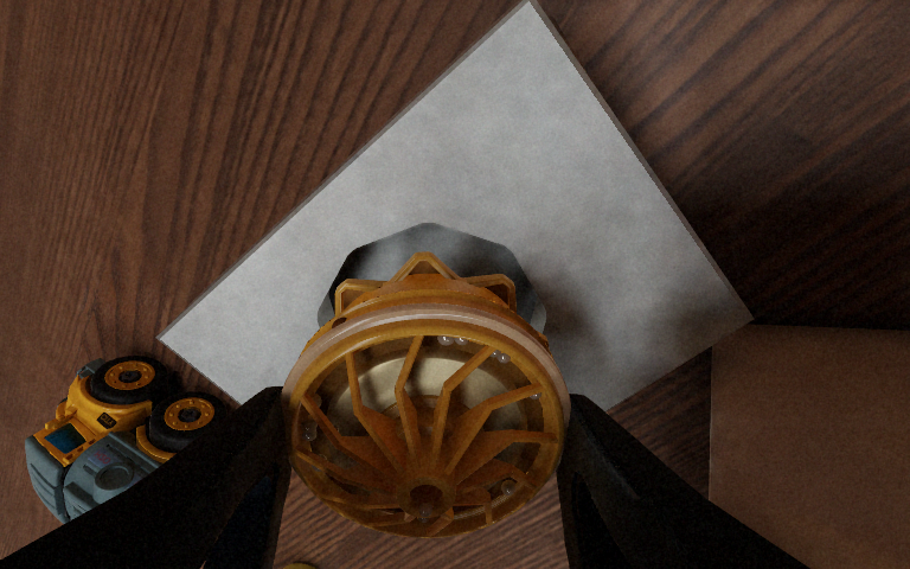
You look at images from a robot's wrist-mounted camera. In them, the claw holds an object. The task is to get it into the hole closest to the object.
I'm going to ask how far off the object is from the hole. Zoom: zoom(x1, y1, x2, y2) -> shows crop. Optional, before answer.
zoom(230, 69, 730, 569)
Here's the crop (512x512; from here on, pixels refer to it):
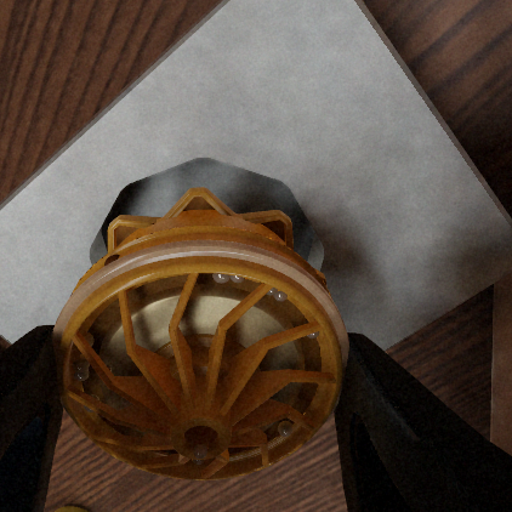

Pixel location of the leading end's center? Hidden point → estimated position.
(203, 298)

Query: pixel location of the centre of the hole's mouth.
(207, 269)

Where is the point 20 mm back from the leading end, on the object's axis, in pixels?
(200, 364)

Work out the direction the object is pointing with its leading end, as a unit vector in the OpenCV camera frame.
[-0.02, -0.45, 0.89]

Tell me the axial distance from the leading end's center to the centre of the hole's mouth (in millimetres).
7.9

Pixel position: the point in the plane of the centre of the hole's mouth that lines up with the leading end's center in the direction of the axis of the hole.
(204, 278)

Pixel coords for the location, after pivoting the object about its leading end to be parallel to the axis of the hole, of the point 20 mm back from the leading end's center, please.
(199, 360)

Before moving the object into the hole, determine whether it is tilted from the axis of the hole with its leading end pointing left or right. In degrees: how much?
1° left

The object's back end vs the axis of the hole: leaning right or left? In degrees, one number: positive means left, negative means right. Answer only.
-1

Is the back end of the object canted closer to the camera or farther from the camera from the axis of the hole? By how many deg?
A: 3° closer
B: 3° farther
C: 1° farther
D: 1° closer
B

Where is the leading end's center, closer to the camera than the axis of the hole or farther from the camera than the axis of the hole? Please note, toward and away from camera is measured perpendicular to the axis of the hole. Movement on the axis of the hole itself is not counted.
Farther

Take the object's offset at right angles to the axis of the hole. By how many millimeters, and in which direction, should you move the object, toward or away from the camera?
2.3 mm toward the camera
